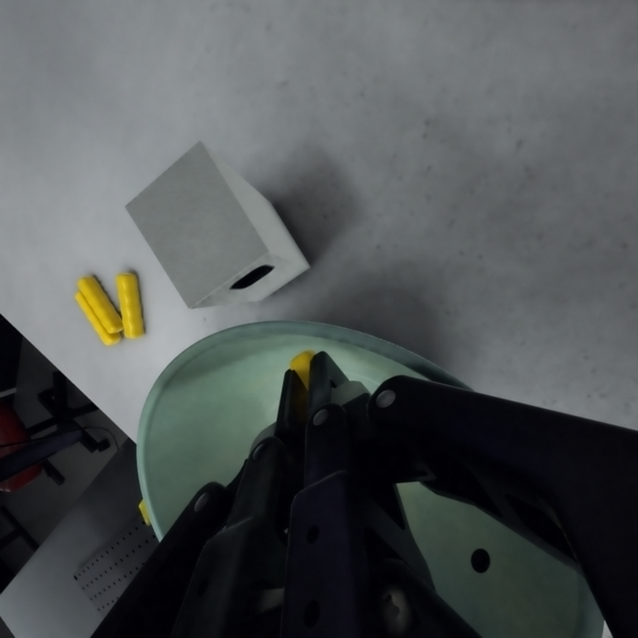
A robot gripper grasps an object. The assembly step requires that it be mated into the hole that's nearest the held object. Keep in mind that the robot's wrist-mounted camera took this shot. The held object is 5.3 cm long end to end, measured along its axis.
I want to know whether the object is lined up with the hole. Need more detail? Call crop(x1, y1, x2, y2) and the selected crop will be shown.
crop(170, 230, 340, 400)
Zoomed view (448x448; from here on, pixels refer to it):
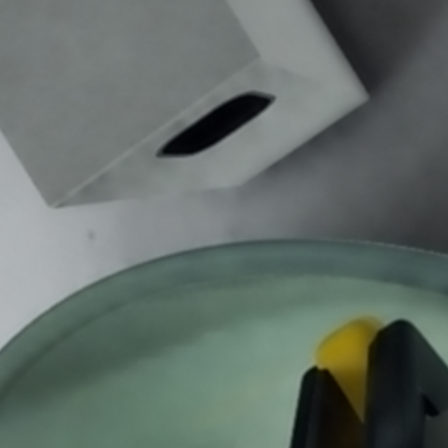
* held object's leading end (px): [340, 327]
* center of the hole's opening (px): [218, 126]
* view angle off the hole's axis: 76°
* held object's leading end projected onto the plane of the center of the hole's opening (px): [217, 130]
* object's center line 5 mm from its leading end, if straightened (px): [356, 353]
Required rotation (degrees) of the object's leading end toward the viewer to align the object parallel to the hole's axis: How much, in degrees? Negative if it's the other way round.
7
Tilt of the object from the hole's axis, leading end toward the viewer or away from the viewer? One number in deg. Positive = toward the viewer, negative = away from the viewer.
-7
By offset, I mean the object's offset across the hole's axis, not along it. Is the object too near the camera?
No
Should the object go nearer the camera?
Yes
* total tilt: 7°
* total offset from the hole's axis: 2.3 mm
